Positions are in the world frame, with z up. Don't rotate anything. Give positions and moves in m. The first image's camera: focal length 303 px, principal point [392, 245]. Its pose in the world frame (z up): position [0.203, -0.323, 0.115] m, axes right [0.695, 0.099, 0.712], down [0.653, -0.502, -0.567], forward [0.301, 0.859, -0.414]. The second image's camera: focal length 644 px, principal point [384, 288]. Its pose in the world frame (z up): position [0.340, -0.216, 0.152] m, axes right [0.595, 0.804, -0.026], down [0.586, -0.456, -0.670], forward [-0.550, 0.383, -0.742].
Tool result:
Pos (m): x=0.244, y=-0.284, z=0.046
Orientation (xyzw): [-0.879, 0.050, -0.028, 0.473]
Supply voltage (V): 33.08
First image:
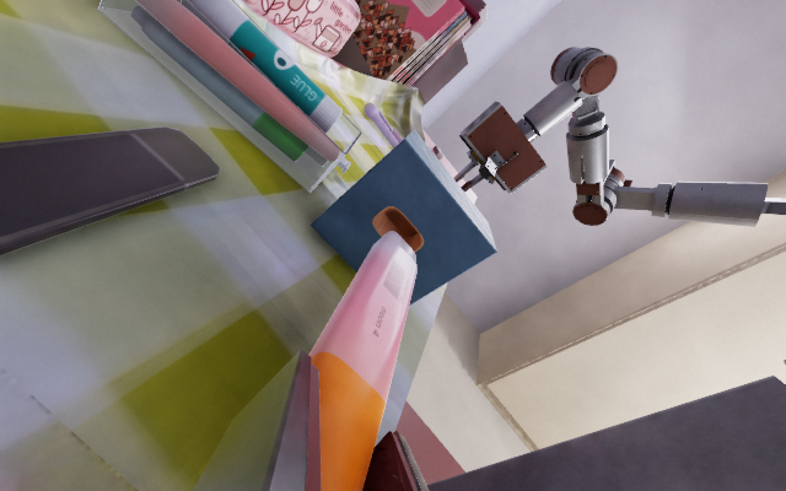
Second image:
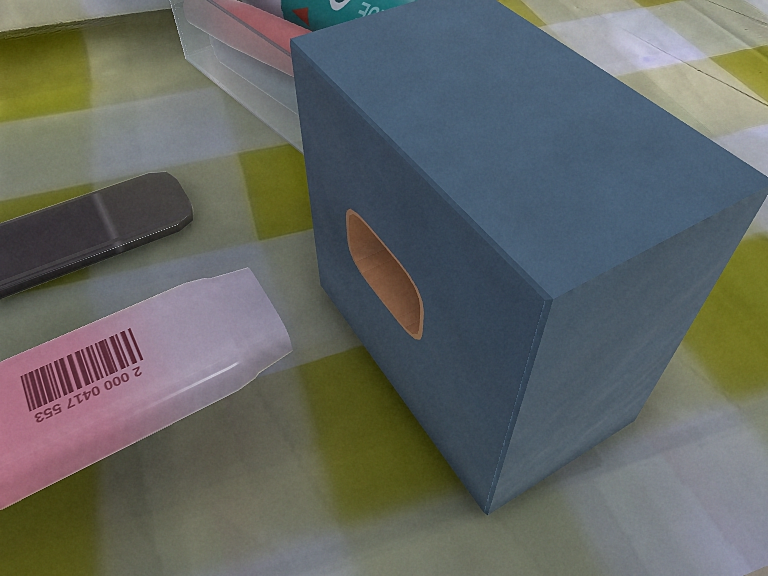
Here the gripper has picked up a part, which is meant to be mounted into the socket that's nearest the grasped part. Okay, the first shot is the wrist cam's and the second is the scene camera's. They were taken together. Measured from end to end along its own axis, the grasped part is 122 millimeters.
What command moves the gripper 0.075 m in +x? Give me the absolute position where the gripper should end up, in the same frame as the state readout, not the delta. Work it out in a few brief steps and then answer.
Now at x=0.244, y=-0.284, z=0.046
Move by x=0.075, y=0.000, z=0.000
x: 0.244 + 0.075 = 0.319
y: -0.284 + 0.000 = -0.284
z: 0.046 + 0.000 = 0.046
=> x=0.319, y=-0.284, z=0.046
